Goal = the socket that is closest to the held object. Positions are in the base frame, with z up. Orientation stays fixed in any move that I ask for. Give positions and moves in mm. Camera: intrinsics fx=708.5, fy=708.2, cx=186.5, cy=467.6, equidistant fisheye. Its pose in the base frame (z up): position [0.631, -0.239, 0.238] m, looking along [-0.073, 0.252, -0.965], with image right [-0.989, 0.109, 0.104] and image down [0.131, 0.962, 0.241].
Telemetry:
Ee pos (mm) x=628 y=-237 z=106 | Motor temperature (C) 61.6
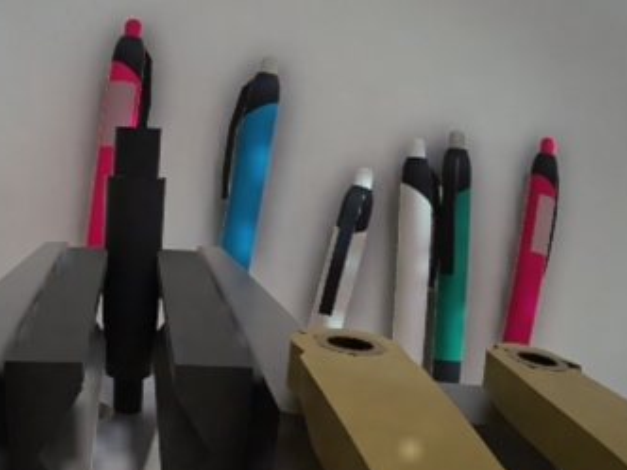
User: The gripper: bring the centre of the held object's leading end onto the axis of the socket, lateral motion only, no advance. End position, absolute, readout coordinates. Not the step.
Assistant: x=637 y=-239 z=106

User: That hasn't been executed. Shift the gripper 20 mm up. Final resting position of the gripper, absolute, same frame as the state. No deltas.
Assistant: x=628 y=-237 z=126
